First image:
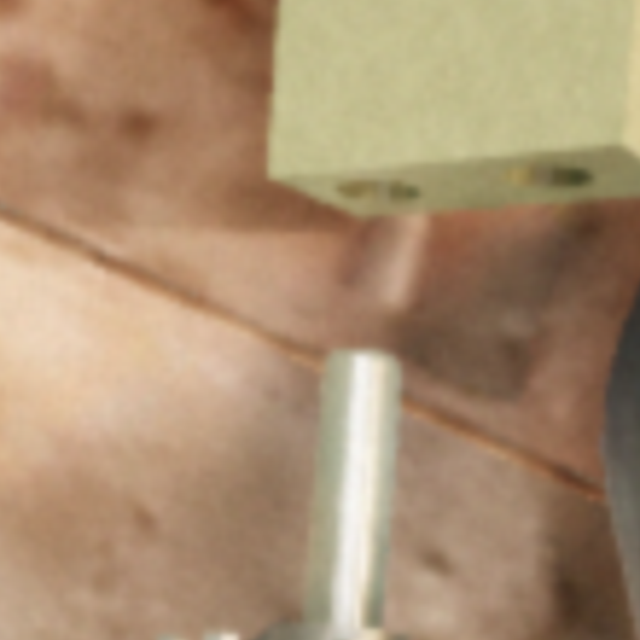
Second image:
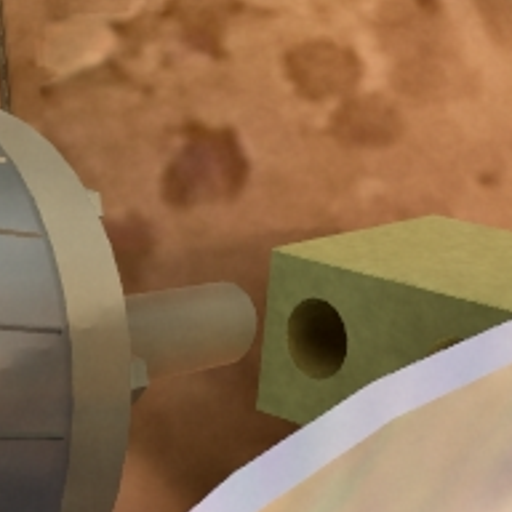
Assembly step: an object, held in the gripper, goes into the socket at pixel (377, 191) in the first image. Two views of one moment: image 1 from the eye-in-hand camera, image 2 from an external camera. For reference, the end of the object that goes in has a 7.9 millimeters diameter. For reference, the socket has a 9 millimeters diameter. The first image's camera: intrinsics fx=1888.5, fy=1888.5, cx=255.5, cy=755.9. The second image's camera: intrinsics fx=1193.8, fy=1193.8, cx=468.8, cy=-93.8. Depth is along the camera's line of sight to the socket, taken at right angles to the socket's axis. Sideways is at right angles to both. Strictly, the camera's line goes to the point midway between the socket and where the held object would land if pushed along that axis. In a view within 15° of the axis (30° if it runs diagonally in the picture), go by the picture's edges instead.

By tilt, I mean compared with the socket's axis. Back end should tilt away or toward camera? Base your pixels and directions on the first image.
away

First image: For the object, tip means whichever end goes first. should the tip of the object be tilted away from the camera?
no

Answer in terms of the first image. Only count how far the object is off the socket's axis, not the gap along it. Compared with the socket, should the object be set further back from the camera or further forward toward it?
Further back
